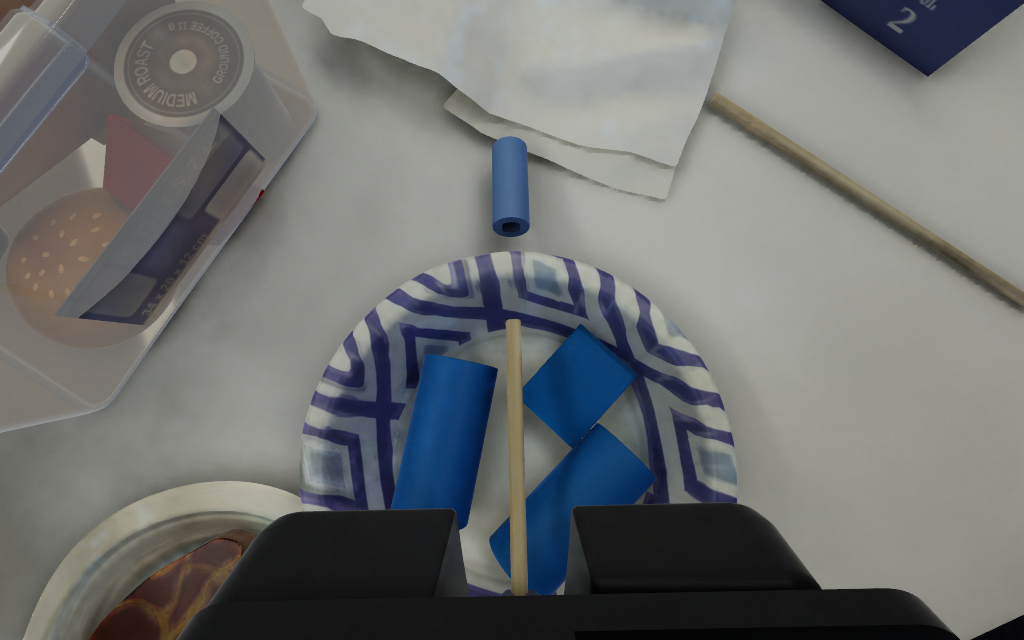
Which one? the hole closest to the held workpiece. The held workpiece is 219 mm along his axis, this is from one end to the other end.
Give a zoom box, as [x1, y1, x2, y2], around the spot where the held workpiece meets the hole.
[380, 160, 650, 430]
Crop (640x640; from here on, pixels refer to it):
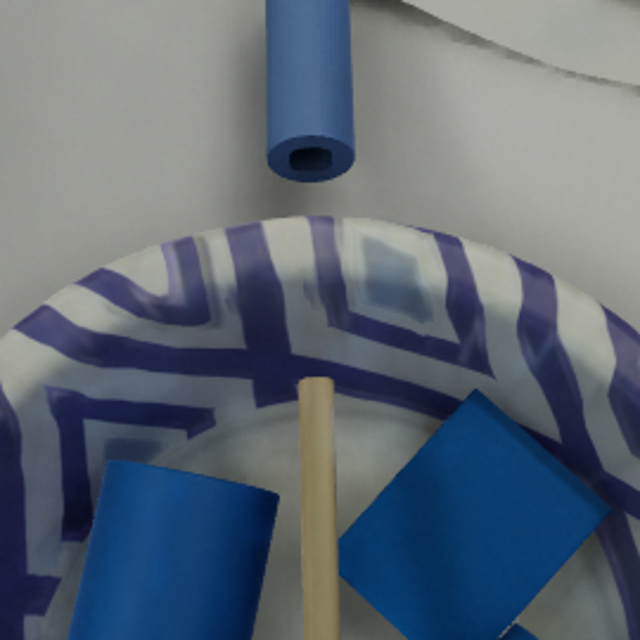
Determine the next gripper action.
Shift the held workpiece 3.3 mm away from the camera. Then slide it straight in.
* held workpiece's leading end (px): [316, 382]
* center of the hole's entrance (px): [310, 159]
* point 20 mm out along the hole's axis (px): [313, 267]
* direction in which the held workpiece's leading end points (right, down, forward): [-0.02, -0.95, 0.32]
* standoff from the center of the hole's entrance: 40.9 mm
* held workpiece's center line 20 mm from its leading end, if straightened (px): [318, 511]
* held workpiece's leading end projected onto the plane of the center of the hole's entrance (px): [311, 149]
